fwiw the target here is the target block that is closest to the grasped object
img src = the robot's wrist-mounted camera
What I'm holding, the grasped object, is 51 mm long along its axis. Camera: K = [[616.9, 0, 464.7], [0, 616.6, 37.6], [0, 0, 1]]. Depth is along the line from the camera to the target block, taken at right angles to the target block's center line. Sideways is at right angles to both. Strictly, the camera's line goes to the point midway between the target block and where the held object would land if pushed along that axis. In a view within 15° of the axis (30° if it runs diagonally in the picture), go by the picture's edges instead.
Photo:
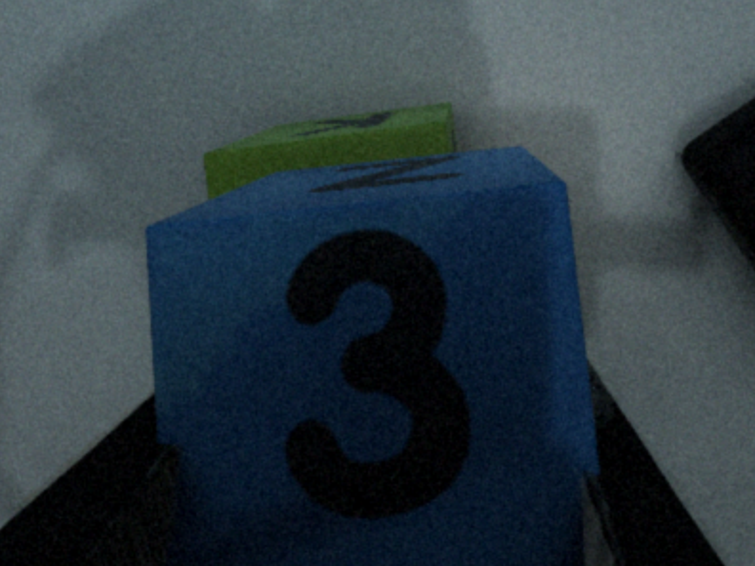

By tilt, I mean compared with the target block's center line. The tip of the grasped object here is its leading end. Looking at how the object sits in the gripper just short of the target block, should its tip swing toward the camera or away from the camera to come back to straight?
Its tip should swing 4° toward the camera.
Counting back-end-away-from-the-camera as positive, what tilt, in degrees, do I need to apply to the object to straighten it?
4 degrees
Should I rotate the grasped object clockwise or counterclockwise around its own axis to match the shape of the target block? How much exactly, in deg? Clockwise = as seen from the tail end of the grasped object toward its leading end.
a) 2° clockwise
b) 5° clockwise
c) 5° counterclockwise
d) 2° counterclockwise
d
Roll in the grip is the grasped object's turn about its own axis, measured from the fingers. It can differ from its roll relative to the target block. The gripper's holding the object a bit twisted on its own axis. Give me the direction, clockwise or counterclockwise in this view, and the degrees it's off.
Counterclockwise, 9°
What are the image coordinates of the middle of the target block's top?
[339, 257]
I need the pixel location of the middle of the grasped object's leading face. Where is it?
[411, 287]
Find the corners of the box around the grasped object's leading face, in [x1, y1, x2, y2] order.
[275, 145, 552, 436]
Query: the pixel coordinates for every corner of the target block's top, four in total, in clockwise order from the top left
[200, 152], [446, 119], [478, 363], [230, 396]
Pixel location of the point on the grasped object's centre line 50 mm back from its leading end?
[376, 426]
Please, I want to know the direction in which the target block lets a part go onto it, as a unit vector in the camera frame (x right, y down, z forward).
[0.00, 0.02, 1.00]
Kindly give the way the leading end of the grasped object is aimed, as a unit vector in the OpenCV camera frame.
[-0.01, 0.09, 1.00]
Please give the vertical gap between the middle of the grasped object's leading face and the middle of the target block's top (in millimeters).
6.2 mm
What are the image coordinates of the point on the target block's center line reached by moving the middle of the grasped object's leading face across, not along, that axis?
[332, 268]
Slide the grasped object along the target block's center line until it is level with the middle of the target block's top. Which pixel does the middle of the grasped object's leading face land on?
[414, 275]
